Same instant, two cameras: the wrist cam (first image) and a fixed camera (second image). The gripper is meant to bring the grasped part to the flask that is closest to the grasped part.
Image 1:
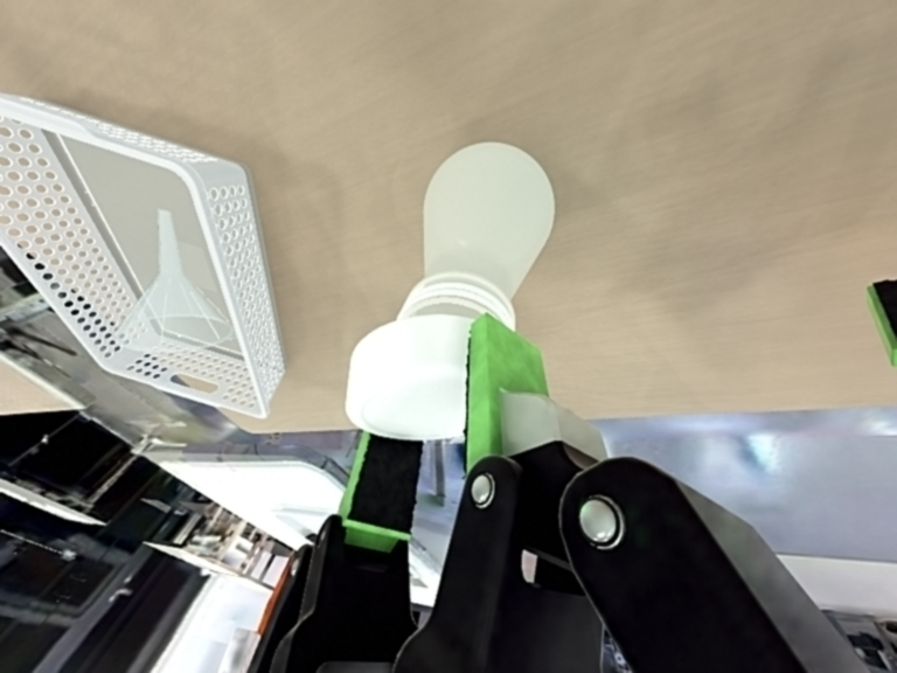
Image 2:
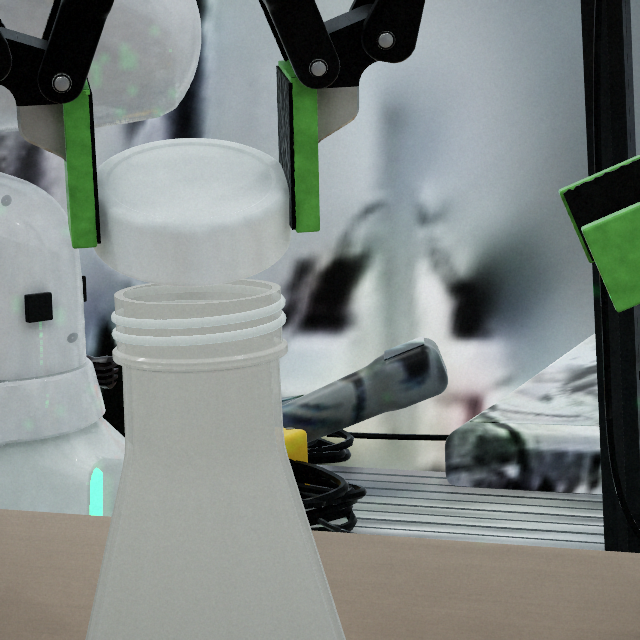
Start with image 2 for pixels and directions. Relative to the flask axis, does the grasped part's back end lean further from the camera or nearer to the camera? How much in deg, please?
21.1° nearer

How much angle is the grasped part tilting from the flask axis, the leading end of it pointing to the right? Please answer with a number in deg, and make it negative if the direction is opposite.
-1.3

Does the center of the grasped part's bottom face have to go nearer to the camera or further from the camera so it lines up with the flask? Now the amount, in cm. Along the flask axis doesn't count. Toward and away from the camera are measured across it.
0.52 cm nearer

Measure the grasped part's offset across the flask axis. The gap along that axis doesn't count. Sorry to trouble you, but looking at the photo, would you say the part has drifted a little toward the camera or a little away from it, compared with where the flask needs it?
away
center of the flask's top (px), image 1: (450, 347)
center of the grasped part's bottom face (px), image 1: (432, 363)
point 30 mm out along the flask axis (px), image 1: (433, 409)
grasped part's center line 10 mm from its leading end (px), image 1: (434, 389)
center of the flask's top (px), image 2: (196, 290)
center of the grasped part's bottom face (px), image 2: (191, 239)
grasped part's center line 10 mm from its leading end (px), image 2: (190, 207)
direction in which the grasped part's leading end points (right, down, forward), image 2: [-0.01, 0.86, 0.51]
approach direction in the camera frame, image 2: [0.04, 0.99, 0.17]
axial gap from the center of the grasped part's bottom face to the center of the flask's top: 1.34 cm
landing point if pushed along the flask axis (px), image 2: (194, 287)
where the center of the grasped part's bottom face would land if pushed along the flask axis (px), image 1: (440, 339)
